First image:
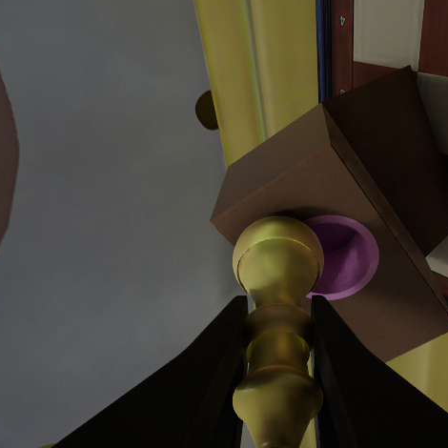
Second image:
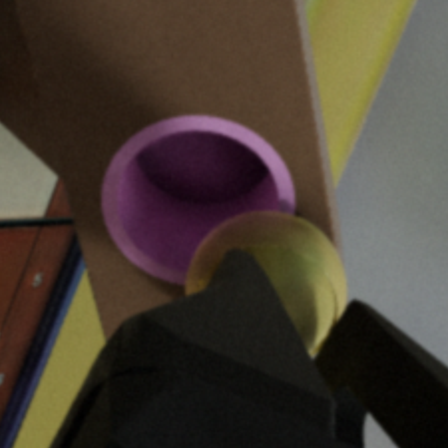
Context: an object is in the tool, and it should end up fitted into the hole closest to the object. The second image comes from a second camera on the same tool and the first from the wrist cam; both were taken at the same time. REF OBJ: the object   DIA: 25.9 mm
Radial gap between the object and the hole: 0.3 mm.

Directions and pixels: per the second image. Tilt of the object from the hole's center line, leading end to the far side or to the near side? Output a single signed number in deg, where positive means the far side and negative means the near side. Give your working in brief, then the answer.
If it were straight, the object would be seen about 32° from end-on
It's seen about 30° from end-on
Its rear end leans 32 - 30 = 2° to the near side, so its leading end points to the far side
Final answer: 2
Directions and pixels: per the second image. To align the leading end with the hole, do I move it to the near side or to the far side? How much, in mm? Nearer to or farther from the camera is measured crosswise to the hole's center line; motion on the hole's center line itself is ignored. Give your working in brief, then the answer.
The second image: leading end at [266, 275], hole at [197, 204]
The first image: leading end at [278, 251], hole at [328, 260]
Let g be the gap along the axis, d the offset away from the second image's camera, and s the offset to the right in the second image
s ≈ 11.8 mm
In the second image it looks 10.5 mm out along the axis: 0.48 g + 0.88 d - 0.05 s = 10.5
In the first image it looks -4.3 mm out along the axis: 0.57 g - 0.8 d + 0.2 s = -4.3
Solving: g = 3.4 mm, d = 10.7 mm
Final answer: near side, 10.7 mm
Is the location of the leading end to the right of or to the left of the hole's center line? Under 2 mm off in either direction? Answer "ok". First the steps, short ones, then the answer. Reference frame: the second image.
Leading end at [266, 275], hole at [197, 204]
Gap along the axis ≈ 3.4 mm
Pushed straight in, it lands at [266, 265]
Its miss has a component of 71.9 px right
Scale that way ≈ 6.07 px/mm
Offset = 71.9 / 6.07 = 11.8 mm
Final answer: right
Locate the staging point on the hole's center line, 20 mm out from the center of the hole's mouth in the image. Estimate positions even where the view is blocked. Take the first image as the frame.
[333, 302]
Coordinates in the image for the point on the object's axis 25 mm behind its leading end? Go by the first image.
[278, 308]
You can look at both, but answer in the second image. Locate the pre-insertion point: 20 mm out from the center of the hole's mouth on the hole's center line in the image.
[190, 267]
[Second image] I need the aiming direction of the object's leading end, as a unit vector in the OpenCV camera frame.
[0.09, -0.44, 0.89]
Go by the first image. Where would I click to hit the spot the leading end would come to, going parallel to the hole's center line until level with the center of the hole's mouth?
[278, 245]
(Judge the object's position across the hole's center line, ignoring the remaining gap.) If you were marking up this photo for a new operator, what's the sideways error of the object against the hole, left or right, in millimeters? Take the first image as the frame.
Left, 14.8 mm
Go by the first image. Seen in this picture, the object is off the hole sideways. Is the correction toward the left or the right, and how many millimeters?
Toward the right, 14.8 mm
